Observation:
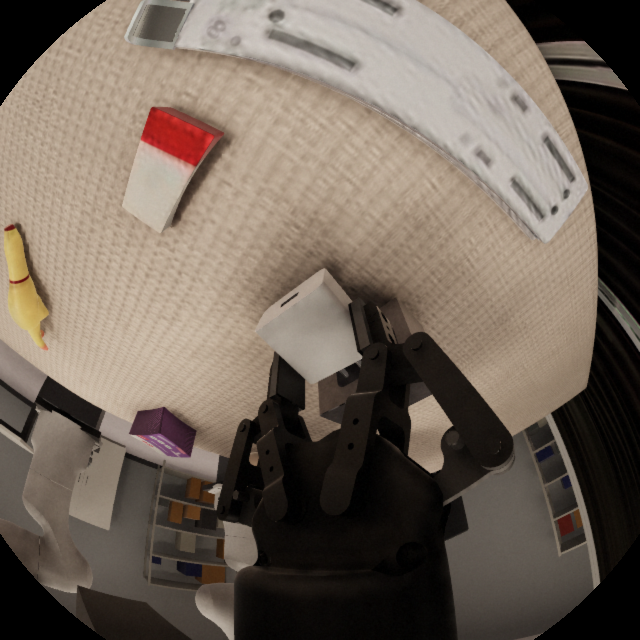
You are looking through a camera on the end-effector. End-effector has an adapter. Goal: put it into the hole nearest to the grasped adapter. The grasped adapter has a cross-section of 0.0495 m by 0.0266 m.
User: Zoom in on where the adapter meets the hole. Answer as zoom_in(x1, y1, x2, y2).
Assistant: zoom_in(220, 260, 420, 460)
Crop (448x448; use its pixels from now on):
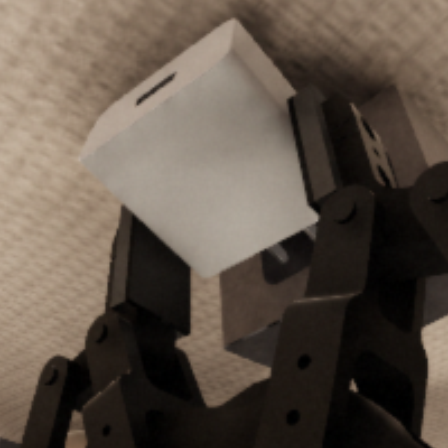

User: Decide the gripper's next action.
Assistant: Swing the adapter's back end 12° toward the bottom of the picture and 8° to the near side, pivoting on its leading end. Shift the adapter 12.0 mm toward the top of the picture and 4.4 mm to the far side. Then guide it straight in.

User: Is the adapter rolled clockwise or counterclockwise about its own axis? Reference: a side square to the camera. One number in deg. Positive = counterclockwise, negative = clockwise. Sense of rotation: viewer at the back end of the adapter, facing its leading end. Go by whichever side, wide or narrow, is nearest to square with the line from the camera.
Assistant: -27
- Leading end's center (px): [304, 251]
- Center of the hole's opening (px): [324, 215]
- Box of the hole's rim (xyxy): [256, 138, 407, 290]
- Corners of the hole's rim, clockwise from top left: [256, 219], [383, 138], [407, 210], [264, 290]
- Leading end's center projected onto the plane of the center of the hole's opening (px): [310, 255]
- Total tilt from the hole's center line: 14°
